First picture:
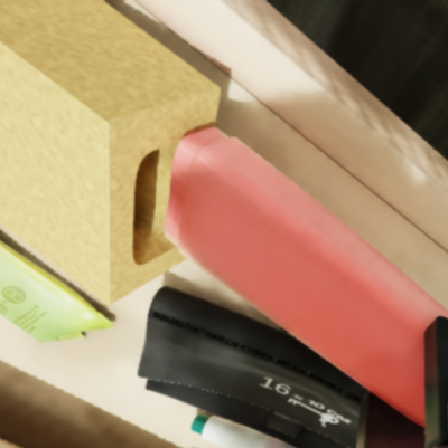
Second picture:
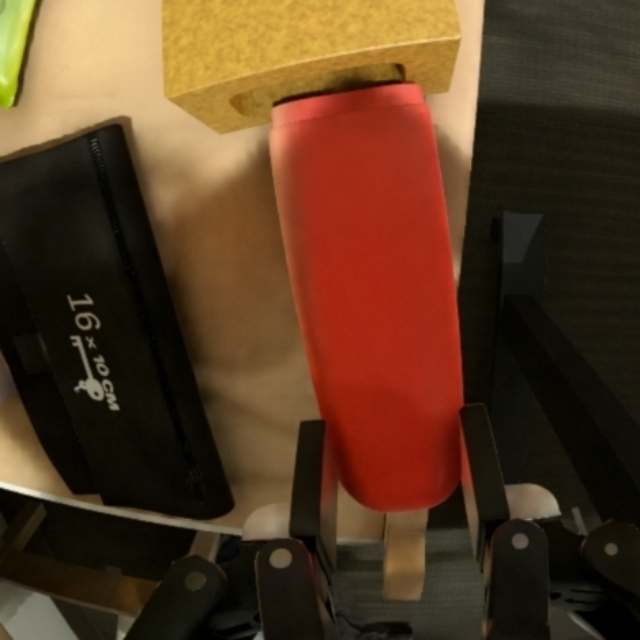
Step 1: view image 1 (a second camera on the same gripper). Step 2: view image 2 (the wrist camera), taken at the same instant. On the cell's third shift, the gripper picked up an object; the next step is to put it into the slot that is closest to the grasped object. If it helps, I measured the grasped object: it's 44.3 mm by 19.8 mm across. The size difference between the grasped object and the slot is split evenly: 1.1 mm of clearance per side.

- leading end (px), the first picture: [190, 186]
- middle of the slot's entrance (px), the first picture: [162, 206]
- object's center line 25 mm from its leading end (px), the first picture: [252, 233]
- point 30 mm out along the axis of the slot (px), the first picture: [238, 263]
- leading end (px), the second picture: [346, 103]
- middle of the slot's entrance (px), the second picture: [318, 90]
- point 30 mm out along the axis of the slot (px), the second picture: [334, 198]
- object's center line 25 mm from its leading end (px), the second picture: [358, 188]
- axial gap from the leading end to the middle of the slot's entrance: 2.1 mm
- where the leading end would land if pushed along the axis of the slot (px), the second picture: [345, 96]
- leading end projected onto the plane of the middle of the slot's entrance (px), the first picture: [185, 182]
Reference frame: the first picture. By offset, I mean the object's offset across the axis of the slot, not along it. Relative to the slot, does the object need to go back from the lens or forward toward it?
Forward toward the lens, 0.8 mm.
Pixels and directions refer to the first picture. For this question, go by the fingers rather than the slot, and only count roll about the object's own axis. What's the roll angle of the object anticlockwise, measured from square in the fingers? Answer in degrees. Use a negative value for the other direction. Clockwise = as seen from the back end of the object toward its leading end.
+1.1
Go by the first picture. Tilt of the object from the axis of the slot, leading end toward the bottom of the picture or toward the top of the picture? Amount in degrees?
0.5° up
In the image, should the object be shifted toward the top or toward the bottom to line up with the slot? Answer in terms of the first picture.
Toward the bottom
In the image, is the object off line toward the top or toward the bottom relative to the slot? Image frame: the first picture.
Toward the top
